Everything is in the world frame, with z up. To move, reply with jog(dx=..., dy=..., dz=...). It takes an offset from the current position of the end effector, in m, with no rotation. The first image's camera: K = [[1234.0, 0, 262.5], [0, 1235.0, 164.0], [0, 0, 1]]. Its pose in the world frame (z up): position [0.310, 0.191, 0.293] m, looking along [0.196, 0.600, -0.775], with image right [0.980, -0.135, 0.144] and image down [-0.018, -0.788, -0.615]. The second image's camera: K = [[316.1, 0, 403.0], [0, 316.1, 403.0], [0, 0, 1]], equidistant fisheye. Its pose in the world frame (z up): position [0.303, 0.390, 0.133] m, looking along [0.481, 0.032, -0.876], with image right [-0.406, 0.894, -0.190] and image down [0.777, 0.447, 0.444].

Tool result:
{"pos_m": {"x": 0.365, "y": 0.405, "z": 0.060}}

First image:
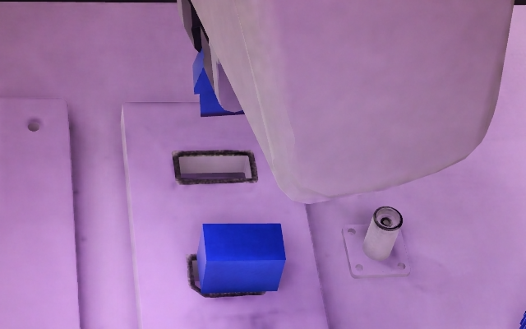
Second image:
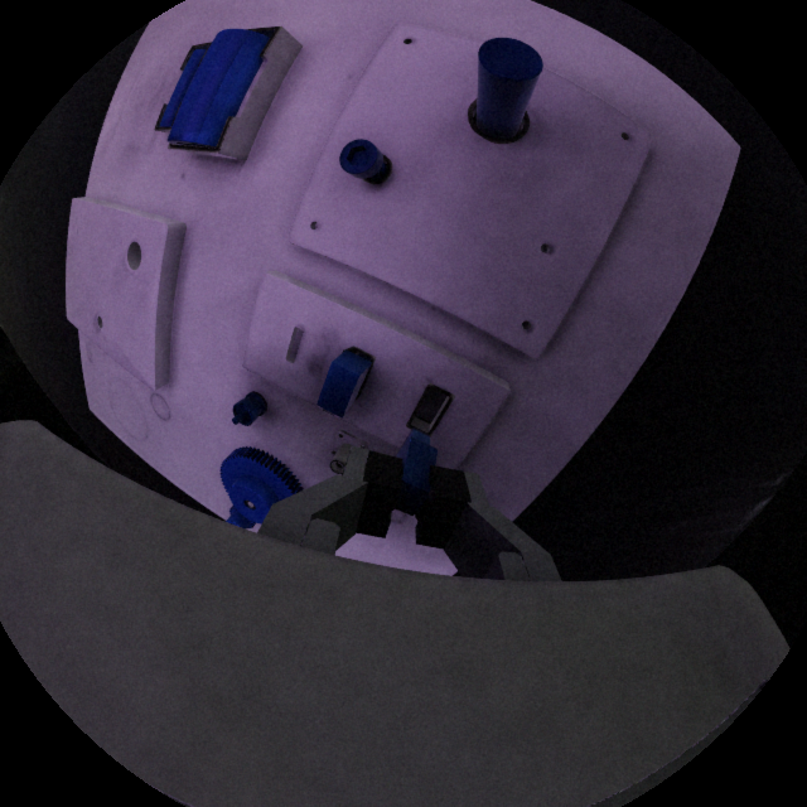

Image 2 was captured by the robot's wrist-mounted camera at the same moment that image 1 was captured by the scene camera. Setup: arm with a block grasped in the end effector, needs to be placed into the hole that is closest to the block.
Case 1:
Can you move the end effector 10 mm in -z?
jog(dx=0.000, dy=0.000, dz=-0.010)
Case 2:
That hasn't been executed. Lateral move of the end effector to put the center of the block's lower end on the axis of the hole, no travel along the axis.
jog(dx=-0.001, dy=0.003, dz=0.000)
